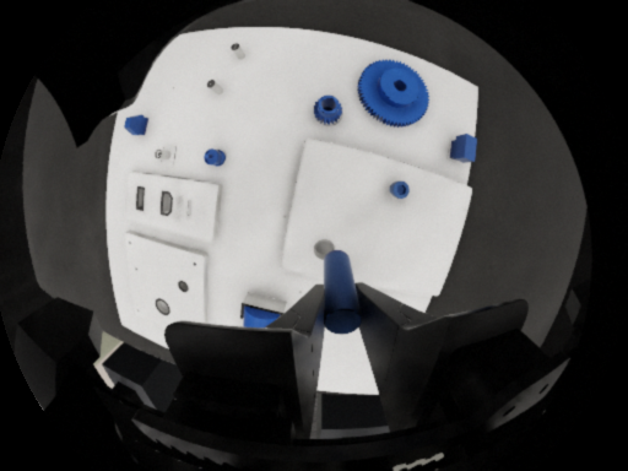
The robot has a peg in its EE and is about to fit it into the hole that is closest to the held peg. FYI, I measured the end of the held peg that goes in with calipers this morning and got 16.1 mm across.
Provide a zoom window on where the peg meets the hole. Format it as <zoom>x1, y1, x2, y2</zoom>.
<zoom>240, 210, 410, 380</zoom>
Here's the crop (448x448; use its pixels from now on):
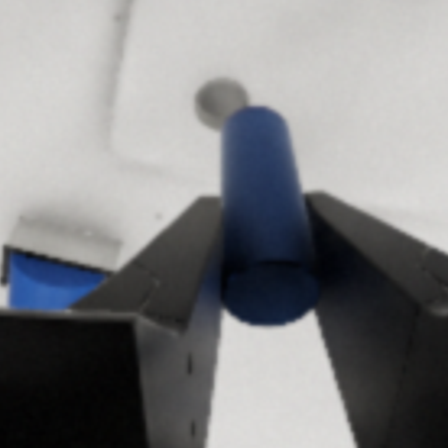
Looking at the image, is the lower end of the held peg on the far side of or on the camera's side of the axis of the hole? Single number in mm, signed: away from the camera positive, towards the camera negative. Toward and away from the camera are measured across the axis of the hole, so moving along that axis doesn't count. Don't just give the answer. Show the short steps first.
Leading end at x=255, y=135, hole at x=222, y=104
Gap along the axis ≈ 42.6 mm
Pushed straight in, it lands at x=244, y=85
Its miss has a component of 15.6 px towards the camera
Scale that way ≈ 3.2 px/mm
Offset = 15.6 / 3.2 = 4.9 mm
So: -4.9
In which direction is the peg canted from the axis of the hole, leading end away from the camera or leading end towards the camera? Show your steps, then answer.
Leading end at x=255, y=135
30 mm back along its center line: x=263, y=219
If it were straight, that would be at x=267, y=193
The difference has a component of 26.7 px away from the camera
At about 4.81 px/mm, that's 26.7 / 4.81 = 5.6 mm
Its back end leans asin(5.6 / 30) = 11° that way, so its leading end points towards the camera
So: towards
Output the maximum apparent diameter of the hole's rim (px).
56
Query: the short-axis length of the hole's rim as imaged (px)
53
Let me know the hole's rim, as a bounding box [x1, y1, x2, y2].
[193, 77, 249, 131]
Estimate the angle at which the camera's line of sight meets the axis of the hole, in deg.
17
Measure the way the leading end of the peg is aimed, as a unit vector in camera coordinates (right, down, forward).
[0.03, -0.42, 0.91]
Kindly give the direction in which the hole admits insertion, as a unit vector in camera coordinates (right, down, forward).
[0.02, -0.24, 0.97]
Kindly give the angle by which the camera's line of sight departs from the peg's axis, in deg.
31
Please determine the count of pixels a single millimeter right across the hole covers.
3.4
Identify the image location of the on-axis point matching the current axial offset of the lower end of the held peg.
x=226, y=159
